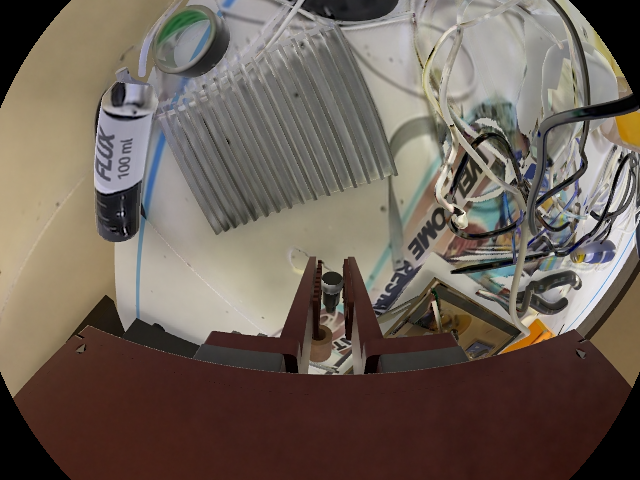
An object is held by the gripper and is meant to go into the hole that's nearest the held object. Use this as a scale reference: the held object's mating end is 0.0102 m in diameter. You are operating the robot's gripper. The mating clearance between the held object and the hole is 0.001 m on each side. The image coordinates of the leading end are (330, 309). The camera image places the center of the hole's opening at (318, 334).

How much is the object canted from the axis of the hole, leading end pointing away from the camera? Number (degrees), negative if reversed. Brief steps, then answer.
Leading end at (330, 309)
20 mm back along its center line: (331, 287)
If it were straight, that would be at (331, 283)
The difference has a component of 3.8 px closer to the camera
At about 1.07 px/mm, that's 3.8 / 1.07 = 3.6 mm
Its back end leans asin(3.6 / 20) = 10° that way, so its leading end points farther from the camera
So: 10

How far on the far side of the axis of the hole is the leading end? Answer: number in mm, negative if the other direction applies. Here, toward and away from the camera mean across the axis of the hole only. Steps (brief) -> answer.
Leading end at (330, 309), hole at (318, 334)
Gap along the axis ≈ 34.1 mm
Pushed straight in, it lands at (328, 342)
Its miss has a component of 8.3 px closer to the camera
Scale that way ≈ 1.03 px/mm
Offset = 8.3 / 1.03 = 8.1 mm
So: -8.1

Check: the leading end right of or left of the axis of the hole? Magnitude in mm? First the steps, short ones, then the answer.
Leading end at (330, 309), hole at (318, 334)
Gap along the axis ≈ 34.1 mm
Pushed straight in, it lands at (328, 342)
Its miss has a component of 10.7 px right
Scale that way ≈ 1.38 px/mm
Offset = 10.7 / 1.38 = 7.8 mm
So: right, 7.8 mm

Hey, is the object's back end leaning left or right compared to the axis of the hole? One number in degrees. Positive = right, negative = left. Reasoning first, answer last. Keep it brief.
Leading end at (330, 309)
20 mm back along its center line: (331, 287)
If it were straight, that would be at (331, 283)
The difference has a component of 0.1 px left
At about 1.76 px/mm, that's 0.1 / 1.76 = 0.1 mm
Its back end leans asin(0.1 / 20) = 0° that way
So: 0

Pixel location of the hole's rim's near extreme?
(317, 340)

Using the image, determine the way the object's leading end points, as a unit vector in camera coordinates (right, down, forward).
[0.00, 0.80, 0.60]

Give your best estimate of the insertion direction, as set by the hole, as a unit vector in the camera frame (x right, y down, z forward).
[-0.01, 0.89, 0.45]
